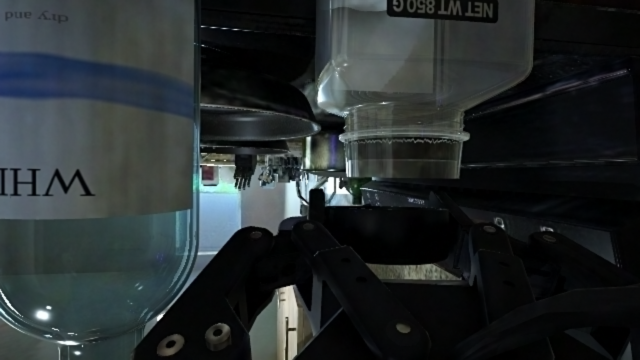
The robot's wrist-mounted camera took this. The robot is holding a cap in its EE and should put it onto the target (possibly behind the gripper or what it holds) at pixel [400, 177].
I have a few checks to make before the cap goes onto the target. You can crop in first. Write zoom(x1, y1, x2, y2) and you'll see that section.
zoom(280, 70, 570, 360)
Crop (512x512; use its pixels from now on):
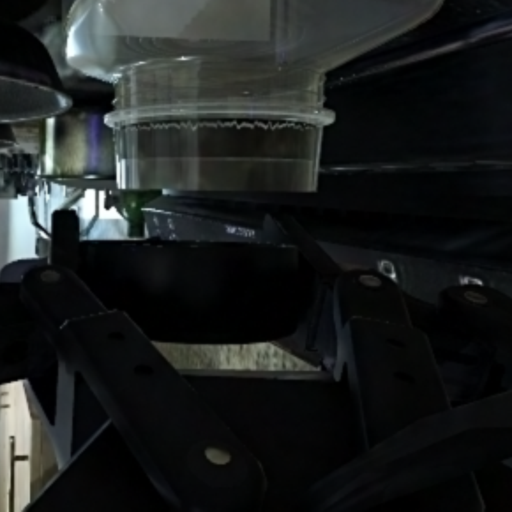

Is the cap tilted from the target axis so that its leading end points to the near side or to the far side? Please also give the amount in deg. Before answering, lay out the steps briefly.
Leading end at (182, 242)
20 mm back along its center line: (182, 321)
If it were straight, that would be at (181, 320)
The difference has a component of 1.4 px to the near side
At about 0.92 px/mm, that's 1.4 / 0.92 = 1.5 mm
Its rear end leans asin(1.5 / 20) = 4° that way, so its leading end points to the far side
So: far side, 4 degrees

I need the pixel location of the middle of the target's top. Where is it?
(212, 189)

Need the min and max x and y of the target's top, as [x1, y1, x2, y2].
[116, 187, 316, 191]

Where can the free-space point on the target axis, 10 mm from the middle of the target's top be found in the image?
(211, 228)

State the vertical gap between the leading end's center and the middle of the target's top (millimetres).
13.8 mm

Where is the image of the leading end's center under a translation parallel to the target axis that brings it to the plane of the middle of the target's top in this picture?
(183, 189)

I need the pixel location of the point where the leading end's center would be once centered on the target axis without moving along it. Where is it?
(211, 243)
